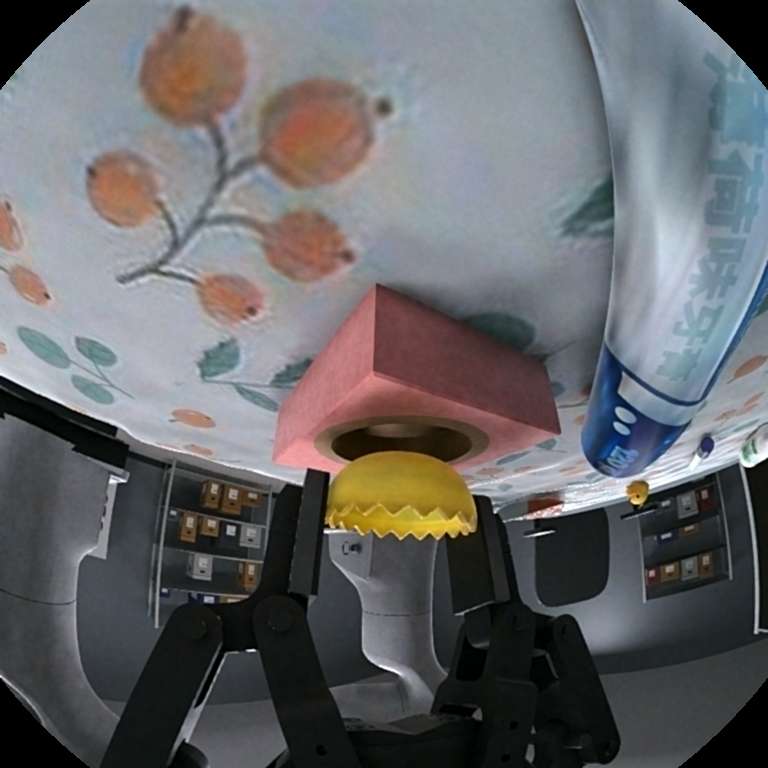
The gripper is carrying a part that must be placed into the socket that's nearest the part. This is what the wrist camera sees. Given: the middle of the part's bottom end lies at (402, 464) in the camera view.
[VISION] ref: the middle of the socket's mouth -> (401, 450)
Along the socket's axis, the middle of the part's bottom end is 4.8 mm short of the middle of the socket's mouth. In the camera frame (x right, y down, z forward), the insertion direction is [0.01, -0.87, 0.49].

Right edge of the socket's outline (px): (471, 448)
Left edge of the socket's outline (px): (332, 450)
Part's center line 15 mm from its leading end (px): (399, 509)
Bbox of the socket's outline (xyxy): [331, 423, 471, 468]
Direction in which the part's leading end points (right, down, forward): [0.08, -0.83, 0.55]
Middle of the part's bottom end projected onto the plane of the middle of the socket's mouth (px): (401, 450)

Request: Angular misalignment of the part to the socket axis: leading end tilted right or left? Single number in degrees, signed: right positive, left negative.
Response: +4

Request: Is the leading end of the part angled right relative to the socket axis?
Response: Yes

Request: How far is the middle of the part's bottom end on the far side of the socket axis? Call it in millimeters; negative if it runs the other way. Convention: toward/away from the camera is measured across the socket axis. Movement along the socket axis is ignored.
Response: -0.3

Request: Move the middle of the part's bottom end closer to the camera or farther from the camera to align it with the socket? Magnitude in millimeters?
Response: 0.3 mm farther

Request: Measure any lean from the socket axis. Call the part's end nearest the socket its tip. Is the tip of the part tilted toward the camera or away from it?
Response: away
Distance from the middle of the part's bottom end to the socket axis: 0.3 mm
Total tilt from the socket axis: 6°
